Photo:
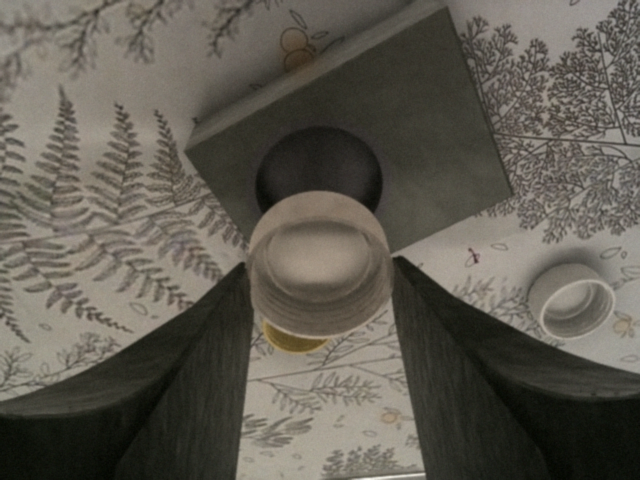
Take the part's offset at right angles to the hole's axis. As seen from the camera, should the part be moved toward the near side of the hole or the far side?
near
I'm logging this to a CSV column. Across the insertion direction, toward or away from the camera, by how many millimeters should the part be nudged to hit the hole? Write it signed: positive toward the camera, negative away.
9.7
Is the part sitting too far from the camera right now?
Yes
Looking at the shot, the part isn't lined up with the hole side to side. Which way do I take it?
Right
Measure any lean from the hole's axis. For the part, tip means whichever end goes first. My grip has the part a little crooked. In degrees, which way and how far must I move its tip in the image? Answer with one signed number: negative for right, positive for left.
3.2°
